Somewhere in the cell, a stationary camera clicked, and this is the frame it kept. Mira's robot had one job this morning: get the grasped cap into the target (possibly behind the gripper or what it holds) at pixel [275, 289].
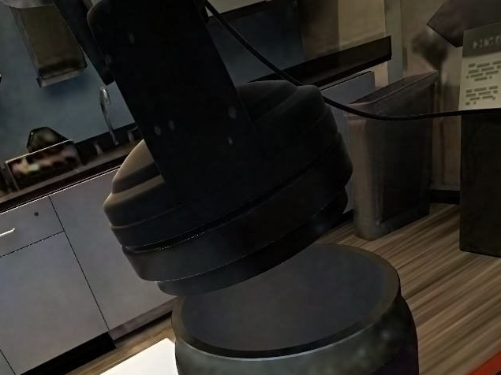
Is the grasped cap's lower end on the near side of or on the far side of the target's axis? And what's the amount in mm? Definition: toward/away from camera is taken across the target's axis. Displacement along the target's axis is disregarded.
5 mm to the far side

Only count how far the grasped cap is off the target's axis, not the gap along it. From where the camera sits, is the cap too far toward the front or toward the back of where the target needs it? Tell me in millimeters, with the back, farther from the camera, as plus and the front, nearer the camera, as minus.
+5 mm

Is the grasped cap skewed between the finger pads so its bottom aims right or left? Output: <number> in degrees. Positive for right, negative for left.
-0.5

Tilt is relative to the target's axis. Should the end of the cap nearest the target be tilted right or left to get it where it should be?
left

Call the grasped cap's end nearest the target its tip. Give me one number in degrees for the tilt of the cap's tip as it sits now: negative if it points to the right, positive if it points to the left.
-11.5°

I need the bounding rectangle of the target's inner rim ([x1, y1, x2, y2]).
[180, 246, 385, 350]

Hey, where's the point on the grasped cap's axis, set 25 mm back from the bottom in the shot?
(212, 170)

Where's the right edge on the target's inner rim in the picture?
(380, 266)

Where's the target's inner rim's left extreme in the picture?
(180, 310)

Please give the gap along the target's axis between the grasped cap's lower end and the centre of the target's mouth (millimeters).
20

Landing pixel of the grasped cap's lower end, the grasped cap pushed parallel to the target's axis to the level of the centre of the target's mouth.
(256, 286)

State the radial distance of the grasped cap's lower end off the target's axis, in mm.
8
